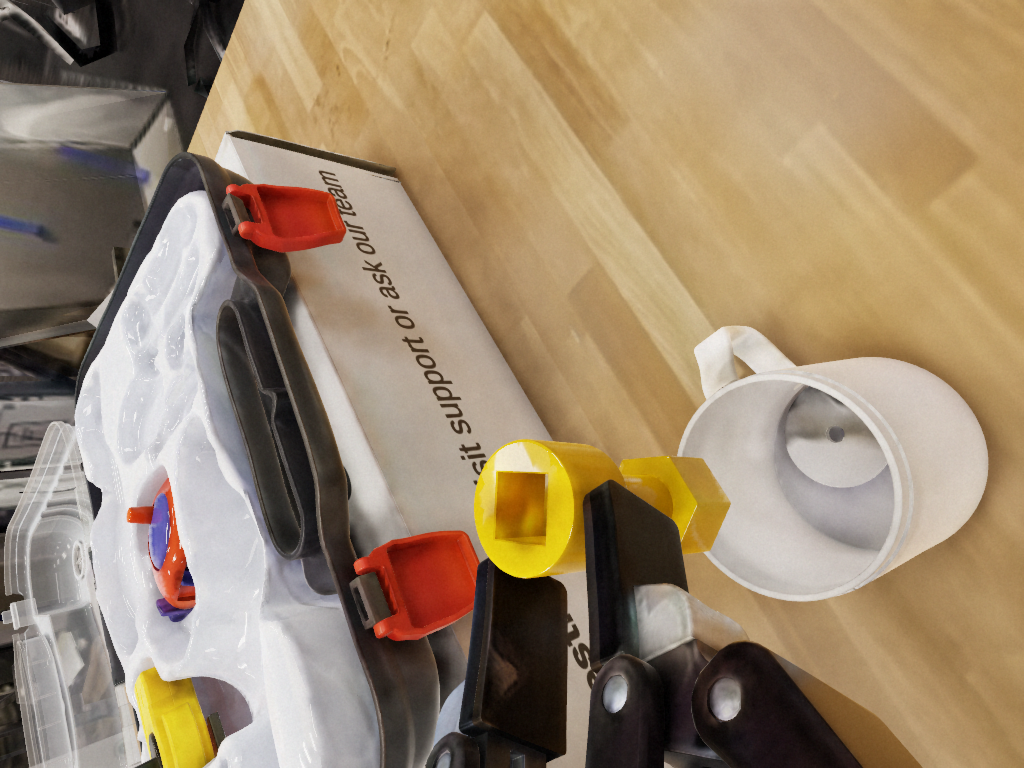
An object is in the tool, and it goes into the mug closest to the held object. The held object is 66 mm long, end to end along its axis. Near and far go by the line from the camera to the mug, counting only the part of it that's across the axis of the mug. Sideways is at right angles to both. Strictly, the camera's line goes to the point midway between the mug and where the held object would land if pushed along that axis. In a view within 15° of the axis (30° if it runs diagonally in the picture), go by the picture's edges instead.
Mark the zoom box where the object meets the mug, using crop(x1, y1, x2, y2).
crop(410, 180, 970, 740)
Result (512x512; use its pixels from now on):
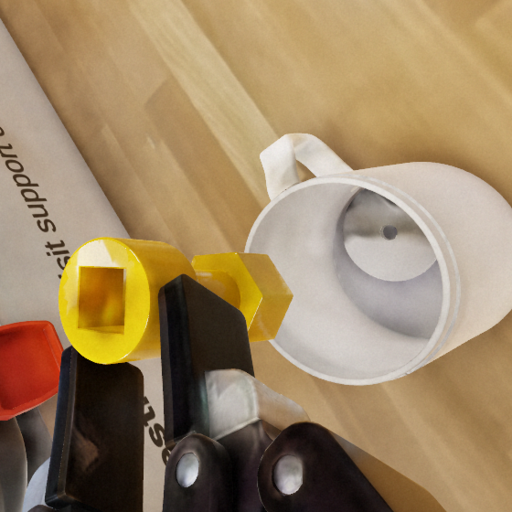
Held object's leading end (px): [249, 297]
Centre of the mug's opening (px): [334, 280]
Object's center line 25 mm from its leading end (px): [203, 298]
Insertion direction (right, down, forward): [0.70, -0.02, 0.72]
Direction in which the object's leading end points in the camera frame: [0.69, 0.12, 0.71]
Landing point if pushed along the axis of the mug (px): [280, 288]
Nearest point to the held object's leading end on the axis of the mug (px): [305, 288]
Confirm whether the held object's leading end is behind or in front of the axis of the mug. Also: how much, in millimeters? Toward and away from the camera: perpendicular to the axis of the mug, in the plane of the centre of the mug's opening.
18.2 mm behind
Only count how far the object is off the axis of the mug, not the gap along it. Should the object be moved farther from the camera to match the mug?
No
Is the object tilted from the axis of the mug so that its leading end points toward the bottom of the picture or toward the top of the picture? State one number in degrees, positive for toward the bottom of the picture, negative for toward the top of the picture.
7
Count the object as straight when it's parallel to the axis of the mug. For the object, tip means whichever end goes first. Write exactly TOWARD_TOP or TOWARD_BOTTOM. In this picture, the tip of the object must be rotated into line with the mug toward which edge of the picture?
TOWARD_TOP
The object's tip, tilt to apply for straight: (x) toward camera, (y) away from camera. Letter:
x
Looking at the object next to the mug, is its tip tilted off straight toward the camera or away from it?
Its tip is tilted off away from the camera.
